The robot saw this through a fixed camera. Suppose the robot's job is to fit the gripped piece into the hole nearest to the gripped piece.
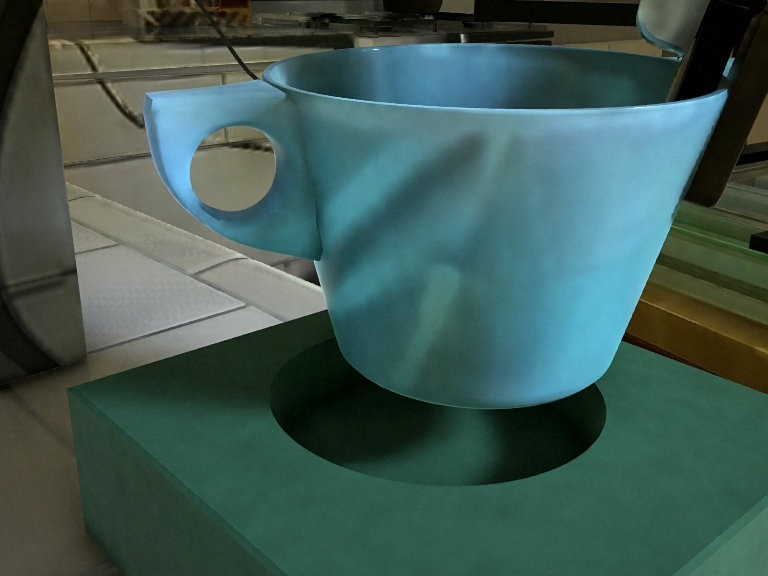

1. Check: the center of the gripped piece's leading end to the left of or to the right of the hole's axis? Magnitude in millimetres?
Right, 8.1 mm
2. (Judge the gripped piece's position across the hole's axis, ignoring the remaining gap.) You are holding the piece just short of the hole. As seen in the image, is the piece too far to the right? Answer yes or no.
Yes
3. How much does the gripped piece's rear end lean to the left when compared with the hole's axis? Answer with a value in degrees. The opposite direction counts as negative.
0
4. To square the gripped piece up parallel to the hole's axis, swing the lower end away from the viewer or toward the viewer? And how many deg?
Toward, 2°
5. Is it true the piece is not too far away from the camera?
No
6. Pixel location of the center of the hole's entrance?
x=436, y=390
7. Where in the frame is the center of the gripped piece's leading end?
x=472, y=342
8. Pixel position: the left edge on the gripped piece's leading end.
x=339, y=334
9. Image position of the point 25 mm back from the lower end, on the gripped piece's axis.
x=478, y=246
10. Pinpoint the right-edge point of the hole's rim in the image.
x=604, y=401
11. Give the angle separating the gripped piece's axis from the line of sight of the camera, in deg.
63°
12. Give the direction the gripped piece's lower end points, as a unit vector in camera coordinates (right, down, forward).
[-0.01, 0.92, 0.39]
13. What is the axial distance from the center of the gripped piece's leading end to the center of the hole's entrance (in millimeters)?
6.8 mm
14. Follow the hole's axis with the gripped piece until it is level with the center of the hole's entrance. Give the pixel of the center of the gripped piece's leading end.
x=471, y=367
